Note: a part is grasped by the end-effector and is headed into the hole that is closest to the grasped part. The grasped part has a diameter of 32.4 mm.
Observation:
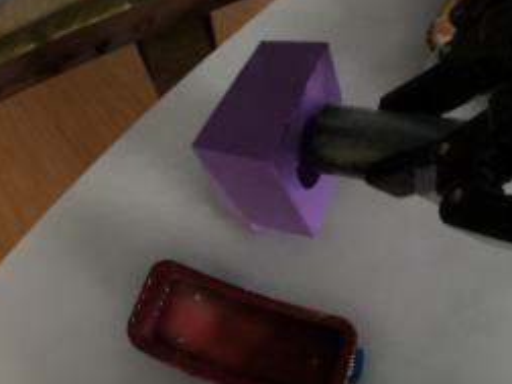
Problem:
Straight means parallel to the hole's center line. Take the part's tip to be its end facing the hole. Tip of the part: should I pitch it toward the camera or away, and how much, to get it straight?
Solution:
Away, 8°

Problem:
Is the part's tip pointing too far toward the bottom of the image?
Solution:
No

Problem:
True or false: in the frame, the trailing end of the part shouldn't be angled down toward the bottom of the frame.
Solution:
True

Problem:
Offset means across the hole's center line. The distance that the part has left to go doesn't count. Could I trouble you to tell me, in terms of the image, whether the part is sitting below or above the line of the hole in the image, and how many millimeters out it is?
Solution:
Above, 7.1 mm

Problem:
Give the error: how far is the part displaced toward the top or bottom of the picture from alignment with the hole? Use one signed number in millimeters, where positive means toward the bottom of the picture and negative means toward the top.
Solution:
-7.1 mm

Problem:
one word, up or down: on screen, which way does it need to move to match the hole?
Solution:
down
